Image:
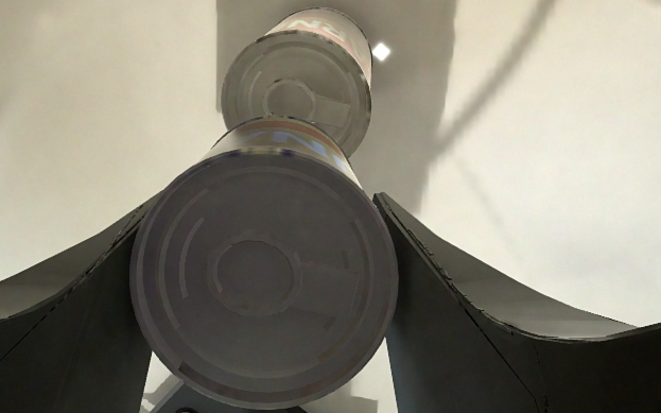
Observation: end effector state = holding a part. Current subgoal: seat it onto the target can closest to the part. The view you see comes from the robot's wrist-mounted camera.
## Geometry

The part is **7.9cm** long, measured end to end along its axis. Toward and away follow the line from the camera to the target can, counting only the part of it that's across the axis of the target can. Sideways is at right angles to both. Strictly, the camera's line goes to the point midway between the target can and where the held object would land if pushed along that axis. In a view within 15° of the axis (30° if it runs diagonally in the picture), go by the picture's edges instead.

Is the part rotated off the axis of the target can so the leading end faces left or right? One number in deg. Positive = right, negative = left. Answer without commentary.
-2
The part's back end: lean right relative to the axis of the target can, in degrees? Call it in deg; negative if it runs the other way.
2
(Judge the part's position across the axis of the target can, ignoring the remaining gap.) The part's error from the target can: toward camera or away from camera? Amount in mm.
Away from camera, 25.7 mm.
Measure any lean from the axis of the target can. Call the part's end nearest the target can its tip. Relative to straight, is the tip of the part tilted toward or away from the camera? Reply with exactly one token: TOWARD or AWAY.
AWAY
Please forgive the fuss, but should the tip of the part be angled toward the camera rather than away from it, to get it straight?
Yes
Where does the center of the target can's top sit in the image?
(294,106)
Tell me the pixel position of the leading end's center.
(276,193)
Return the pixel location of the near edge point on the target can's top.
(325,36)
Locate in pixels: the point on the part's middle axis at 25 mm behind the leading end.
(274,211)
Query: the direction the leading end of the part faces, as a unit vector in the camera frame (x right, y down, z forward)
[0.03, -0.08, 1.00]
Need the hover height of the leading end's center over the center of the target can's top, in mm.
16.0 mm
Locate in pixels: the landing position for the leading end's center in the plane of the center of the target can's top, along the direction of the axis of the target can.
(283,175)
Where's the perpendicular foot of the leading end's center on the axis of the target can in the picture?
(287,119)
